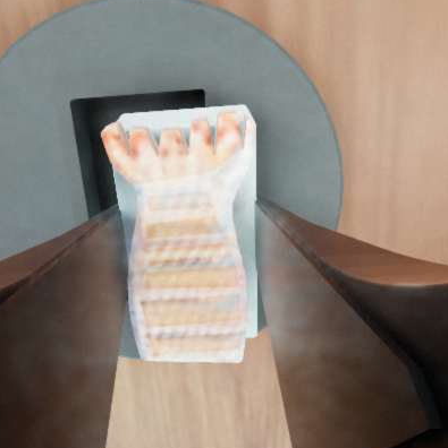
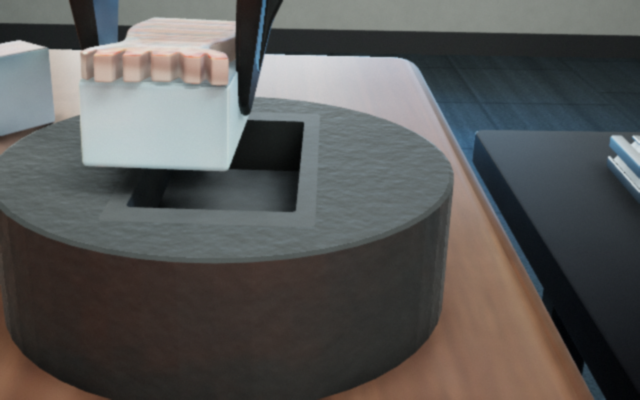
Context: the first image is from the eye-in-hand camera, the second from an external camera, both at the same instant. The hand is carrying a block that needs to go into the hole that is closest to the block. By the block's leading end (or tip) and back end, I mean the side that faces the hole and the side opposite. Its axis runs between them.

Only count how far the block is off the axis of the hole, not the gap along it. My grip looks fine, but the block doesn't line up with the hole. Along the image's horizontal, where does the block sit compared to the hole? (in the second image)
To the left of it.
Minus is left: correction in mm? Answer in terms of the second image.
14 mm
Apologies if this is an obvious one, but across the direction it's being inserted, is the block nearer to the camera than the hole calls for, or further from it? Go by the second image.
further
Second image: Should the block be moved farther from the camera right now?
No
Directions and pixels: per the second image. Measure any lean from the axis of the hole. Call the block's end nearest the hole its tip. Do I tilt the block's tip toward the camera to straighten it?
No.
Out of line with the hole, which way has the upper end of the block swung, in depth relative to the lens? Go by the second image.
Away from the lens
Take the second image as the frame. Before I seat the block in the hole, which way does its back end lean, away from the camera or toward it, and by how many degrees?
Away from the camera, by 4 degrees.
